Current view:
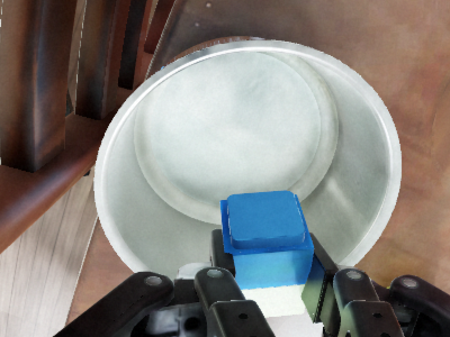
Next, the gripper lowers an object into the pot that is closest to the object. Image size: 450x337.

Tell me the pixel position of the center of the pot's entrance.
(254, 200)
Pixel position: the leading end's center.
(258, 231)
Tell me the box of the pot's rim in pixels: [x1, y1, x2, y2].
[100, 48, 395, 305]
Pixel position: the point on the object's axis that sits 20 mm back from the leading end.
(264, 265)
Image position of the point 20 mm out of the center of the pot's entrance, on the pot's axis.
(260, 225)
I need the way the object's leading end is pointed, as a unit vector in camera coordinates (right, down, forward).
[0.00, -0.63, 0.78]
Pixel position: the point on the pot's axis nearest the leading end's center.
(262, 230)
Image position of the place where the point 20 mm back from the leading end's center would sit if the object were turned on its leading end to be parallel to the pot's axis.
(265, 262)
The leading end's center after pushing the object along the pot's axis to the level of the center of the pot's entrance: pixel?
(251, 201)
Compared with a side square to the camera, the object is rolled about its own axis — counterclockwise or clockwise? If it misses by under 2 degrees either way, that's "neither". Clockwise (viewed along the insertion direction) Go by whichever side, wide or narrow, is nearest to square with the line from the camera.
Clockwise
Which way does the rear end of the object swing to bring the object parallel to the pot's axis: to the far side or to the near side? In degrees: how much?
5 degrees to the near side
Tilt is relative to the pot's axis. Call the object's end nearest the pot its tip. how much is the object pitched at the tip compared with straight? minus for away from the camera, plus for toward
+5°
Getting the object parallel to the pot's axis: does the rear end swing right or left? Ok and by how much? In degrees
2 degrees right
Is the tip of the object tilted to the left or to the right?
The tip is tilted to the right.
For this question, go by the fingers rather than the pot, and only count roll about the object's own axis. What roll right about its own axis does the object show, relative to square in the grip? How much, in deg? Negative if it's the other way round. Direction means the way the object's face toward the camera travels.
-8
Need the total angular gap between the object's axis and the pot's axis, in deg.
5
